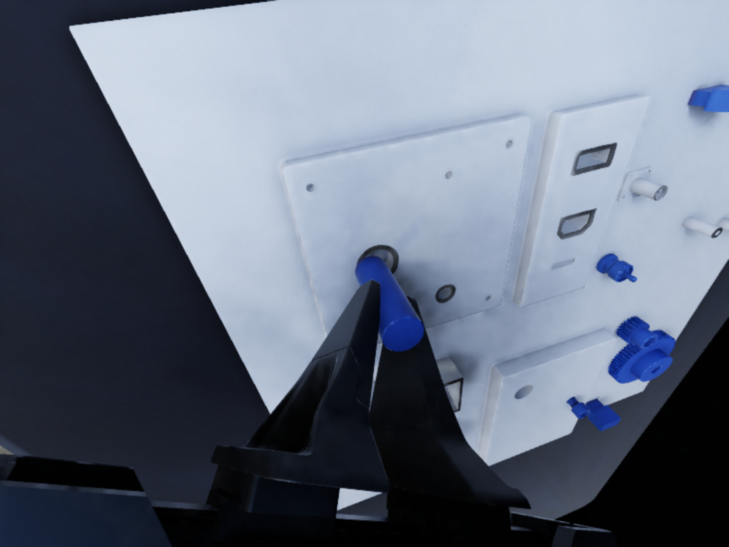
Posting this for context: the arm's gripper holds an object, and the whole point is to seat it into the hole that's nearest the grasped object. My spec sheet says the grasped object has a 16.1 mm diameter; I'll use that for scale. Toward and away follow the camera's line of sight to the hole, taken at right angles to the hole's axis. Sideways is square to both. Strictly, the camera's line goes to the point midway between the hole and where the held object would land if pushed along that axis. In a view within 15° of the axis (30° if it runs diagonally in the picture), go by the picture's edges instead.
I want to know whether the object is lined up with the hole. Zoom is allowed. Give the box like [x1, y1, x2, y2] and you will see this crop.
[290, 220, 430, 360]
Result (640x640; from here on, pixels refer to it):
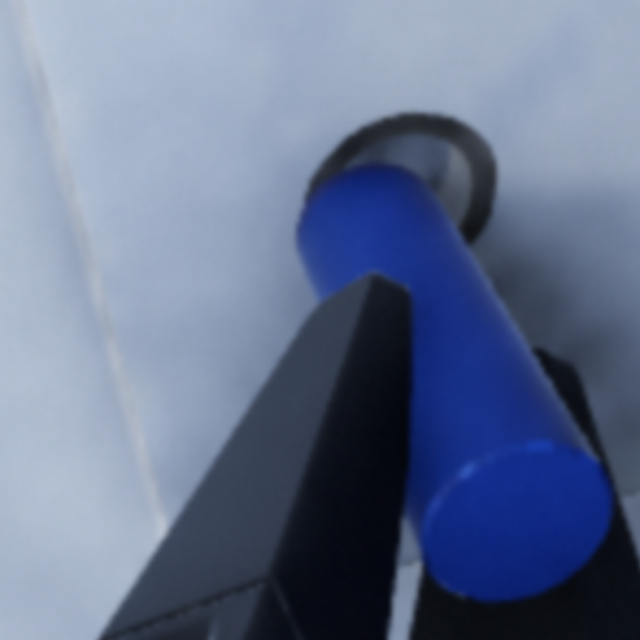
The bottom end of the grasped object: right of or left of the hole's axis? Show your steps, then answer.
Leading end at [368, 228], hole at [400, 204]
Gap along the axis ≈ 1.4 mm
Pushed straight in, it lands at [364, 221]
Its miss has a component of 40.1 px left
Scale that way ≈ 9.34 px/mm
Offset = 40.1 / 9.34 = 4.3 mm
Answer: Left
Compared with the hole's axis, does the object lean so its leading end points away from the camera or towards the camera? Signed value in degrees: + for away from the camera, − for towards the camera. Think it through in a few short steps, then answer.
Leading end at [368, 228]
30 mm back along its center line: [448, 388]
If it were straight, that would be at [466, 404]
The difference has a component of 21.9 px towards the camera
At about 7.97 px/mm, that's 21.9 / 7.97 = 2.7 mm
Its back end leans asin(2.7 / 30) = 5° that way, so its leading end points away from the camera
Answer: 5
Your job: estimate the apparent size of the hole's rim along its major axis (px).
160
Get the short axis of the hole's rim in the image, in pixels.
126
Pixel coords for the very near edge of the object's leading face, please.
[334, 172]
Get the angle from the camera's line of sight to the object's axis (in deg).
32
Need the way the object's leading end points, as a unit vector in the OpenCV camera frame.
[-0.22, -0.49, 0.85]
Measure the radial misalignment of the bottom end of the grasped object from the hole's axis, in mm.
4.3
